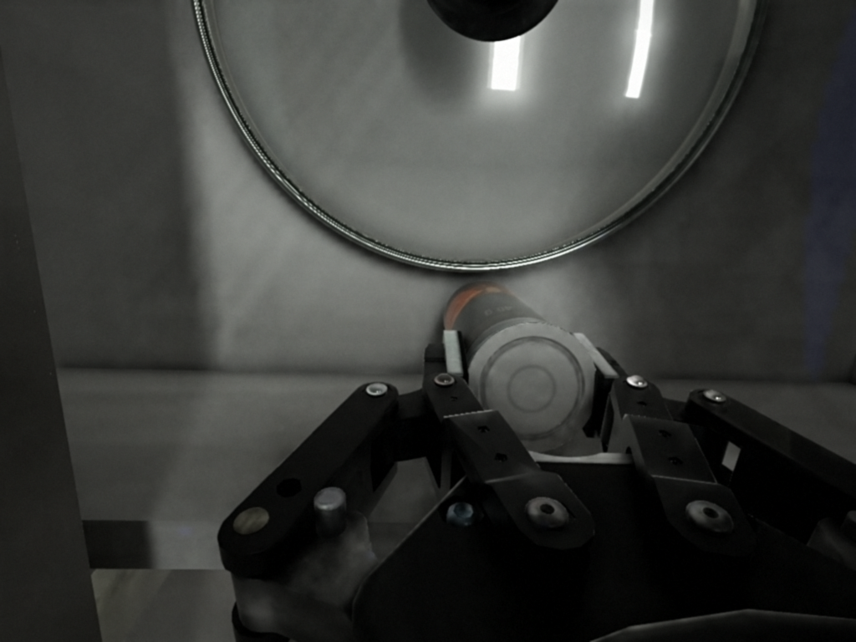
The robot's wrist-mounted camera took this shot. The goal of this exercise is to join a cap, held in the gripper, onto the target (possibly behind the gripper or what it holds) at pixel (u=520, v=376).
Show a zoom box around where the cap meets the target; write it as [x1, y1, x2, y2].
[450, 280, 650, 480]
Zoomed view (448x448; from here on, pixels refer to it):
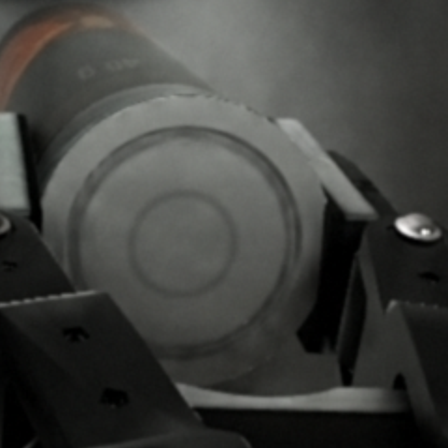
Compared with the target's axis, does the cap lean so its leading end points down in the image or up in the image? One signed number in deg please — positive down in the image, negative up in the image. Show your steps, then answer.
Leading end at (160, 221)
10 mm back along its center line: (177, 239)
If it were straight, that would be at (177, 247)
The difference has a component of 7.8 px up in the image
At about 6.87 px/mm, that's 7.8 / 6.87 = 1.1 mm
Its tail end leans asin(1.1 / 10) = 6° that way, so its leading end points down in the image
Final answer: 6
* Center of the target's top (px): (157, 215)
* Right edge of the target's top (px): (291, 214)
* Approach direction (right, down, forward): [-0.03, -0.23, 0.97]
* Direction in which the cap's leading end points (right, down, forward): [-0.03, -0.12, 0.99]
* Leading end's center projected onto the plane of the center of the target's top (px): (156, 214)
